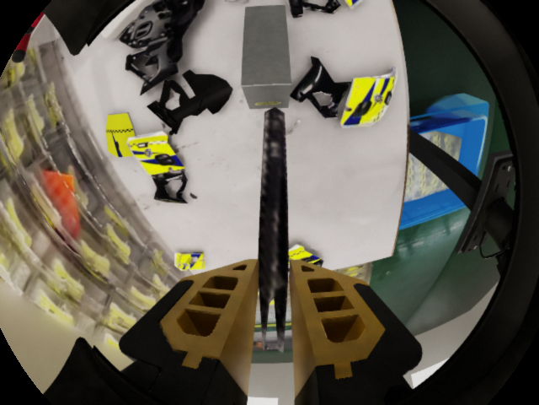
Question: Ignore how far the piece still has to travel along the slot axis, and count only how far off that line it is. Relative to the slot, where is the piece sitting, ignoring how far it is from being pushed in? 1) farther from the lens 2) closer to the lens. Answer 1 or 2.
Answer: 2

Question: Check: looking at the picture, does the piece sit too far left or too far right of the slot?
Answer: Too far right

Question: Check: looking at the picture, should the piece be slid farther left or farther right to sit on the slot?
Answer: Farther left

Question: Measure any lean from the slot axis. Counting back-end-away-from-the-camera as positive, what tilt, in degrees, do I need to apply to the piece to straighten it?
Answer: 12 degrees

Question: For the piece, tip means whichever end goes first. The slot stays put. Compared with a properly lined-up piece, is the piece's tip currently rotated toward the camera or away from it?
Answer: The tip is rotated 12° away from the camera.
